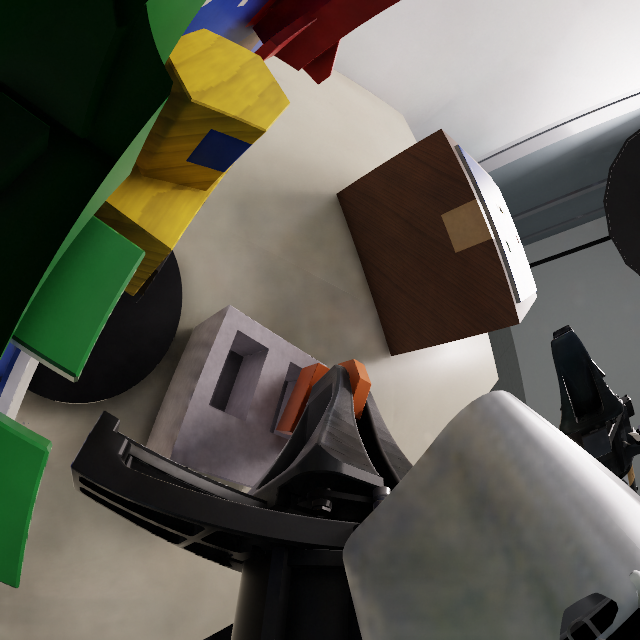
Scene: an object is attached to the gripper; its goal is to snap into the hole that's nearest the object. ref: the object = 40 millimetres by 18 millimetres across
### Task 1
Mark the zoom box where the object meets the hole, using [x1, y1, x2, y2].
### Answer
[180, 270, 410, 500]
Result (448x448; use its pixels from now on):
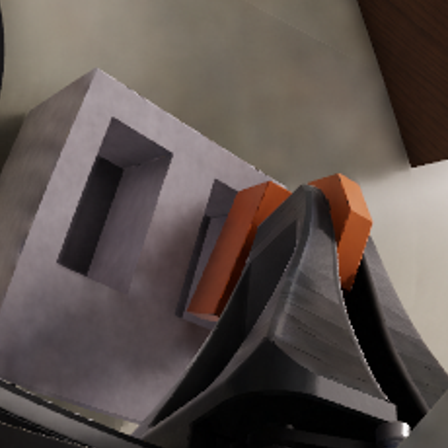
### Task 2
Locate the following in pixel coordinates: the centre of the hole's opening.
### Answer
(223, 258)
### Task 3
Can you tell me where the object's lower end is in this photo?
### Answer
(238, 262)
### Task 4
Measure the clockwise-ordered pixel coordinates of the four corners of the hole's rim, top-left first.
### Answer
(214, 177), (266, 207), (232, 338), (174, 315)
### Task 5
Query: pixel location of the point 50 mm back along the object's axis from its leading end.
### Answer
(328, 253)
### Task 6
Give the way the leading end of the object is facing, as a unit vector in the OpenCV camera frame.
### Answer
[-0.46, 0.28, 0.85]
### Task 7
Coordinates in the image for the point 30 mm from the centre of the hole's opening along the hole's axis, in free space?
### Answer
(293, 250)
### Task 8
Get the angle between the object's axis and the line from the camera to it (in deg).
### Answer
24°
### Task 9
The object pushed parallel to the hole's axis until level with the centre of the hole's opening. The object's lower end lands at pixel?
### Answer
(228, 263)
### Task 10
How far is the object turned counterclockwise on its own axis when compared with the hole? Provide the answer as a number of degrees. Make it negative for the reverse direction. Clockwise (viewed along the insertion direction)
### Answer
-5
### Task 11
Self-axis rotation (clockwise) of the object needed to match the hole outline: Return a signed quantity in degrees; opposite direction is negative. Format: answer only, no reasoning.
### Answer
-5
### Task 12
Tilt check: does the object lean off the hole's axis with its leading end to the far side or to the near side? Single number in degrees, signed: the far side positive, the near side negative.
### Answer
15
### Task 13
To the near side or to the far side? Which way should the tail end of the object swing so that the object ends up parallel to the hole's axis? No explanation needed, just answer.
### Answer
Far side
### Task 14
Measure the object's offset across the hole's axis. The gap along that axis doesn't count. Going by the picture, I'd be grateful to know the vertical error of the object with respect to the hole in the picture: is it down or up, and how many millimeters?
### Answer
Down, 2 mm
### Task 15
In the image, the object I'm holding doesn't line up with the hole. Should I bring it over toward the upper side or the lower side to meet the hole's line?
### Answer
upper
